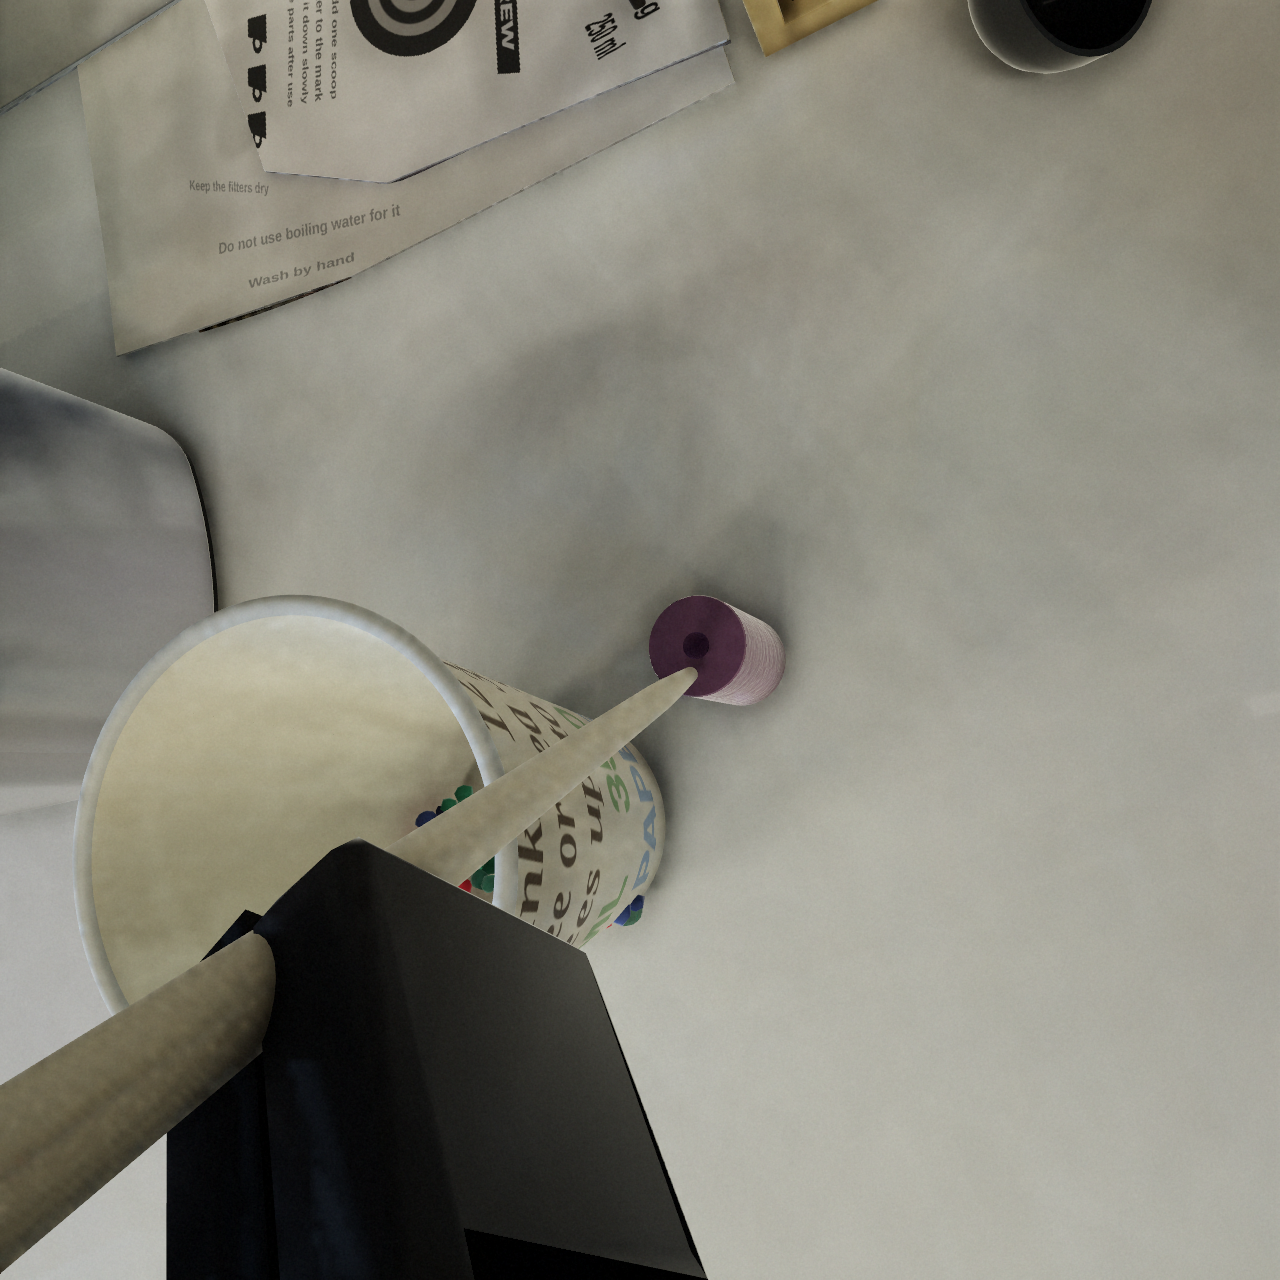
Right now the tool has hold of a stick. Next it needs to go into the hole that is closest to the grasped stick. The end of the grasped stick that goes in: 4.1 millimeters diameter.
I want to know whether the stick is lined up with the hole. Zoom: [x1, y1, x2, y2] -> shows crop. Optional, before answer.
[580, 590, 730, 740]
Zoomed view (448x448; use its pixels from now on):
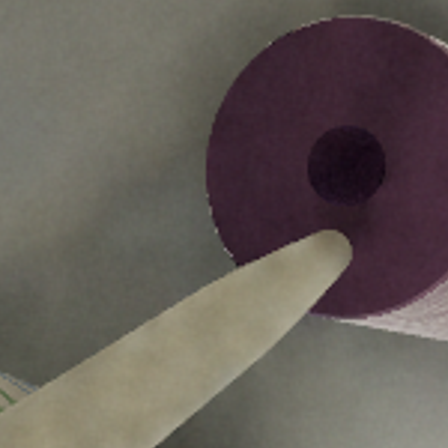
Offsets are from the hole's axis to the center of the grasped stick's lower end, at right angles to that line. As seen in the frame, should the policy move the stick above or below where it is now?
Above
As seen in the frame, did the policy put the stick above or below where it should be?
Below
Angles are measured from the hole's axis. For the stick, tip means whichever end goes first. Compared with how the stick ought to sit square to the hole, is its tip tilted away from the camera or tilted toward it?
Away from the camera
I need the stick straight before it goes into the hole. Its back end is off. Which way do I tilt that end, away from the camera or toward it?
Away from the camera.
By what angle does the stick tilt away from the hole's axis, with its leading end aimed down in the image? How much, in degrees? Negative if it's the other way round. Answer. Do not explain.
-6
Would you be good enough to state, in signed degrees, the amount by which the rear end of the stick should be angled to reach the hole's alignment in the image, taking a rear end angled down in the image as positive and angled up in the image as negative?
-6°
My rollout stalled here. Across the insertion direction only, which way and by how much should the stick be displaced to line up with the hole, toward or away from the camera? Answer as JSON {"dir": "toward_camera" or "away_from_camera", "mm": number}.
{"dir": "away_from_camera", "mm": 2}
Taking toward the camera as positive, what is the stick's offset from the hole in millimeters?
2 mm
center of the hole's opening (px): (346, 165)
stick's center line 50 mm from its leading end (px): (222, 329)
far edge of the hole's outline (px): (308, 155)
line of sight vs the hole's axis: 19°
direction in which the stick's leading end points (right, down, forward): [0.17, -0.06, 0.98]
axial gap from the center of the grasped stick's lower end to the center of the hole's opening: 3 mm
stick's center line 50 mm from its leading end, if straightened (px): (57, 184)
